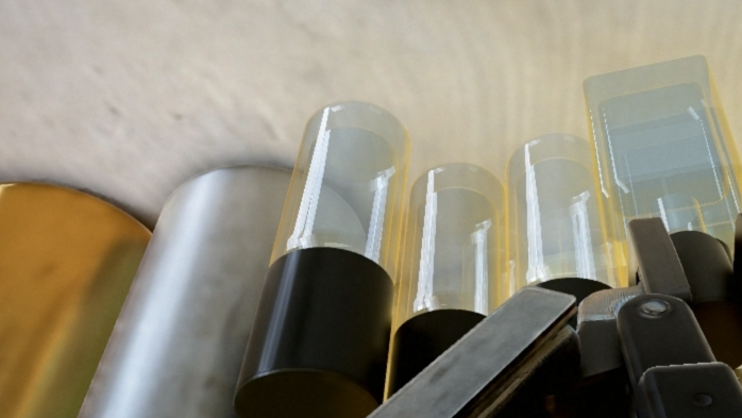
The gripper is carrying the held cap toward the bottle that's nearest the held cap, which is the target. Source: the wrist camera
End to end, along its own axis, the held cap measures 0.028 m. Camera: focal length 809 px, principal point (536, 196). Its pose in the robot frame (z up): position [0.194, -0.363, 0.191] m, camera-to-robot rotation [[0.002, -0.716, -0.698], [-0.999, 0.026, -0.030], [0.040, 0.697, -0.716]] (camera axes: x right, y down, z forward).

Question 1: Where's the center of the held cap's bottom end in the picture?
(685, 267)
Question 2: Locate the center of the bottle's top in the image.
(682, 245)
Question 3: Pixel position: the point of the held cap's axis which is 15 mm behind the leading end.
(698, 304)
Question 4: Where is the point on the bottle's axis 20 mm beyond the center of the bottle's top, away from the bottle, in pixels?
(697, 312)
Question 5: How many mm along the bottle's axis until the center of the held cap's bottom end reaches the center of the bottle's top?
9 mm
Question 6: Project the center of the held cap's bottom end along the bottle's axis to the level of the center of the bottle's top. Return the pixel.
(679, 238)
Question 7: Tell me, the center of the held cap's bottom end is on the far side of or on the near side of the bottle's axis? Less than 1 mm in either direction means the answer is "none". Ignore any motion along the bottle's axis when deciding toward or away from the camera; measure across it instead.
near side
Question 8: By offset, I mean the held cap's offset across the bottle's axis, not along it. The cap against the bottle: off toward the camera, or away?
toward the camera
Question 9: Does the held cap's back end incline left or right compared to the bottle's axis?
right
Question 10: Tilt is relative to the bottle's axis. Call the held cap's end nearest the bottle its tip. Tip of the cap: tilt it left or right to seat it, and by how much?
Right by 4°
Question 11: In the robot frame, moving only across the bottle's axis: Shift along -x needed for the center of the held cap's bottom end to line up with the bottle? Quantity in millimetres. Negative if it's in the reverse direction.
2
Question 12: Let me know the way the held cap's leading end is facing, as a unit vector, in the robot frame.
[-0.30, -0.02, -0.95]
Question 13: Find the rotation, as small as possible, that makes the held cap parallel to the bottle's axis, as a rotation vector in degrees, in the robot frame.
[1, -18, 0]
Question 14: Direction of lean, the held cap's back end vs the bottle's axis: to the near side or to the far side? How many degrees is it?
near side, 17°
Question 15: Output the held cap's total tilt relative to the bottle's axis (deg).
18°
